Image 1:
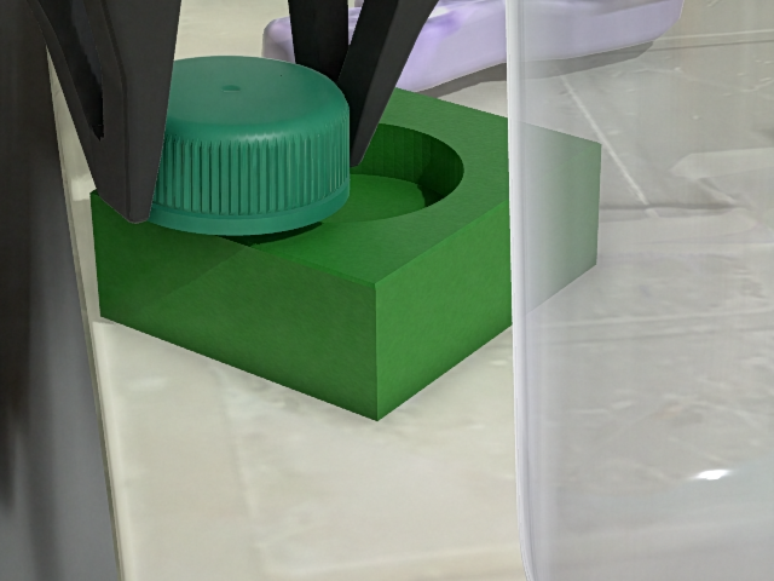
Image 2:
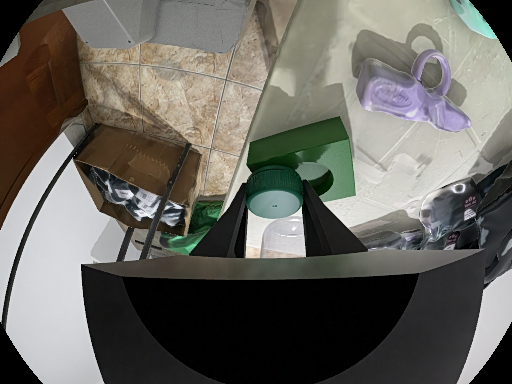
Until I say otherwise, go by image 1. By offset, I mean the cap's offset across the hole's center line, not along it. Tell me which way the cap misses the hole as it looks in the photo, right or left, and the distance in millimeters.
Left, 21 millimeters

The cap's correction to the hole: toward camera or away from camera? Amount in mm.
Away from camera, 12 mm.

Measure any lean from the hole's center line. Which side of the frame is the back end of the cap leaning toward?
Right

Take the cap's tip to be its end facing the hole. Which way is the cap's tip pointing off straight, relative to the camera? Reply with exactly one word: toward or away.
toward
